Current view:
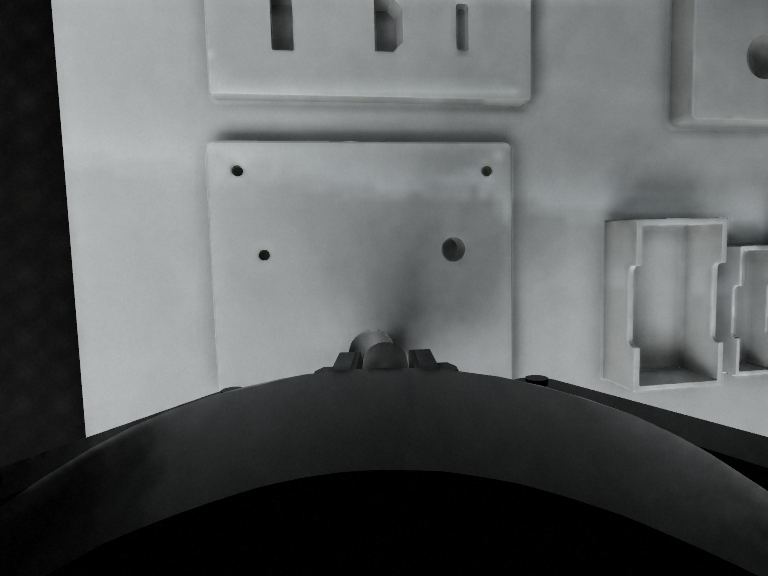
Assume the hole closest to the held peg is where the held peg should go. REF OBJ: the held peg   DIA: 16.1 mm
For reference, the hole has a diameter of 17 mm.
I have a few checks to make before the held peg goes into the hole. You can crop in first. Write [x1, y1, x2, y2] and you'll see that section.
[310, 300, 440, 430]
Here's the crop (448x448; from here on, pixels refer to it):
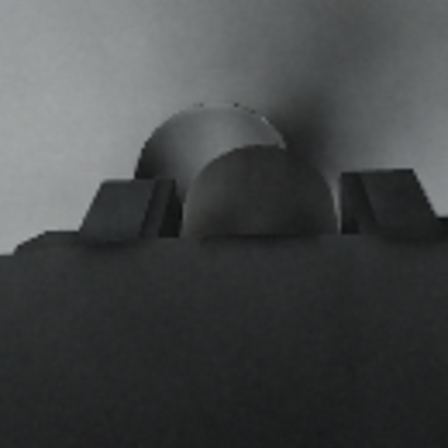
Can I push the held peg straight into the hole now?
Not yet. Tilt the held peg's tail end 9.2 deg right and 4.5 deg up in the image, pivoting on its leading end. Move the held peg 3.9 mm left and 2.6 mm up in the image. Then slide it straight in.
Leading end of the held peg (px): (259, 217)
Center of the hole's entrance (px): (214, 182)
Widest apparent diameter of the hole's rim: 160 px
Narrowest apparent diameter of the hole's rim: 154 px
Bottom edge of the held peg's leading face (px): (259, 291)
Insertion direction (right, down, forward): [-0.16, -0.08, 0.98]
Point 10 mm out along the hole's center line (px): (228, 203)
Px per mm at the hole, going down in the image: 9.1
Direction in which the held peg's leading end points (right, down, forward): [0.00, -0.16, 0.99]
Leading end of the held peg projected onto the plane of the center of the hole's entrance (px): (250, 205)
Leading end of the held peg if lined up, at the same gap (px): (223, 194)
